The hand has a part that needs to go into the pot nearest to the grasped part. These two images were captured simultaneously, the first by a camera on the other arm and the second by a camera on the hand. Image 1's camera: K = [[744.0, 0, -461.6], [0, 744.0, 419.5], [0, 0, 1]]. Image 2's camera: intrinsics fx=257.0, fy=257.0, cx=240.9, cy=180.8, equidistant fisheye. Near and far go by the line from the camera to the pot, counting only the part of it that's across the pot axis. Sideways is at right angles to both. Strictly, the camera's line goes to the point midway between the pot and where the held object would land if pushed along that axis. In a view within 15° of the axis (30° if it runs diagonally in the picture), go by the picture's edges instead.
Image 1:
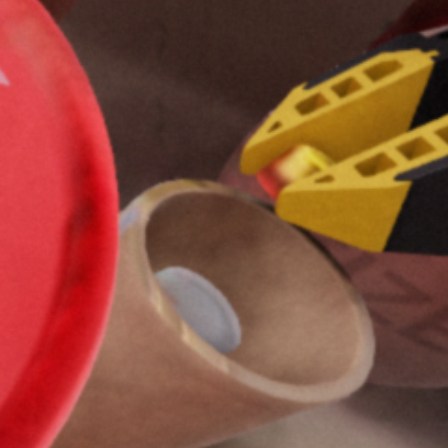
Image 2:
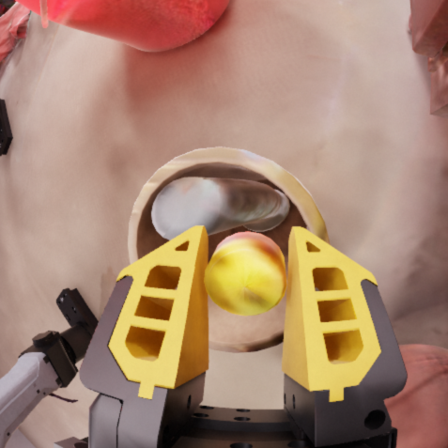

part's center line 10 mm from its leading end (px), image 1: (308, 178)
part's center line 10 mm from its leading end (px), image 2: (246, 277)
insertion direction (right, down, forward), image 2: [0.28, 0.00, 0.96]

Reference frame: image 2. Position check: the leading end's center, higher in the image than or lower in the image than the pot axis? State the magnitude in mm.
10.1 mm higher

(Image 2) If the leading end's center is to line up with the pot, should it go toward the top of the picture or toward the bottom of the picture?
down
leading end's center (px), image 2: (248, 265)
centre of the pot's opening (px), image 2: (214, 262)
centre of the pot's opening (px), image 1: (252, 282)

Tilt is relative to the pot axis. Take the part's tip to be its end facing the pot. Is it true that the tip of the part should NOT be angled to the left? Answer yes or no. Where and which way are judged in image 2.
yes
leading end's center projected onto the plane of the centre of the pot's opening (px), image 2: (261, 248)
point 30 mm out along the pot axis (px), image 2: (189, 280)
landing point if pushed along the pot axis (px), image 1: (223, 233)
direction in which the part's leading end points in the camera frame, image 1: [-0.33, 0.50, 0.80]

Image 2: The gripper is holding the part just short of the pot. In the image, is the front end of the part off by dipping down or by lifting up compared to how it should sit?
up
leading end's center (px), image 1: (284, 194)

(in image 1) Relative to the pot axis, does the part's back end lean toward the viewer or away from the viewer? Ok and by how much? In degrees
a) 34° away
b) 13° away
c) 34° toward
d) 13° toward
b
